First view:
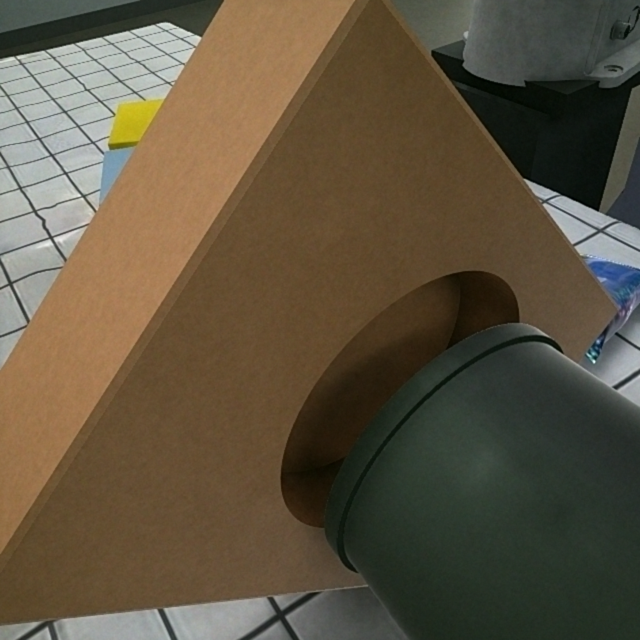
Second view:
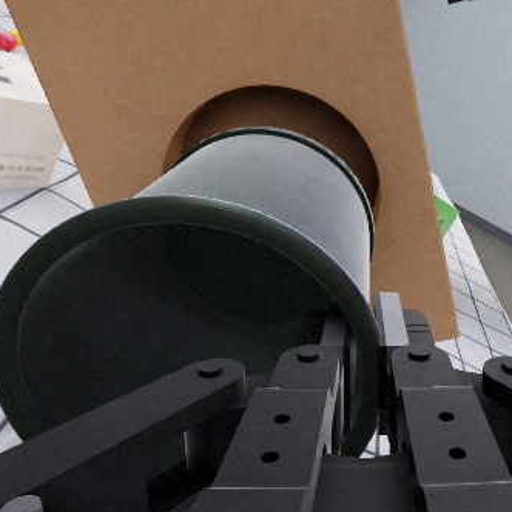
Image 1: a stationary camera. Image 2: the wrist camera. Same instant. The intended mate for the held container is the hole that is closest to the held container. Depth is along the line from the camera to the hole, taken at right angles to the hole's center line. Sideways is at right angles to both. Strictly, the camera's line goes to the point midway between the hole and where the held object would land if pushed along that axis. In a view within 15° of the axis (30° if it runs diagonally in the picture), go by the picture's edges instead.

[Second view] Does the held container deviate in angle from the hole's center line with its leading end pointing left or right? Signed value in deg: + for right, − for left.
+1

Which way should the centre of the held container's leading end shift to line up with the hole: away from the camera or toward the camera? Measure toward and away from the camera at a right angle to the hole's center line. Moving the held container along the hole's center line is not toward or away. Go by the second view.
toward

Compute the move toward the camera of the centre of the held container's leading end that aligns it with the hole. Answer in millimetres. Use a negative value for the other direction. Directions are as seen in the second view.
+11.7

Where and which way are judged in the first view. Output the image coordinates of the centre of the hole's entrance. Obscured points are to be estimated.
[411, 409]

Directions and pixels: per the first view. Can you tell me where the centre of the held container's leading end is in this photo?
[445, 448]

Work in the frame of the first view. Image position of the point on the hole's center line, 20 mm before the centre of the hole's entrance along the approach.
[464, 456]

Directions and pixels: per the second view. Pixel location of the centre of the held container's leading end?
[267, 232]

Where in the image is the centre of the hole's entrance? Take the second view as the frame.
[273, 195]

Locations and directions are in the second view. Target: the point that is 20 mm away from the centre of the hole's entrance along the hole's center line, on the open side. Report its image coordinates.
[265, 212]

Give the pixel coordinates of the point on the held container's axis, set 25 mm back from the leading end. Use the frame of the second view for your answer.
[254, 259]

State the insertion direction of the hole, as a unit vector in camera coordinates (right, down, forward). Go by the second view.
[-0.07, -0.38, 0.92]

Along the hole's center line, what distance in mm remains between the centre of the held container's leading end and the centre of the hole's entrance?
9.7 mm

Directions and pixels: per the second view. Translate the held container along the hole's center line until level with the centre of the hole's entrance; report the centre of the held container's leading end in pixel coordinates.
[270, 223]

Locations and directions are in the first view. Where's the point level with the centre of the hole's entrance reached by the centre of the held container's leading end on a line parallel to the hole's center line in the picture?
[421, 427]
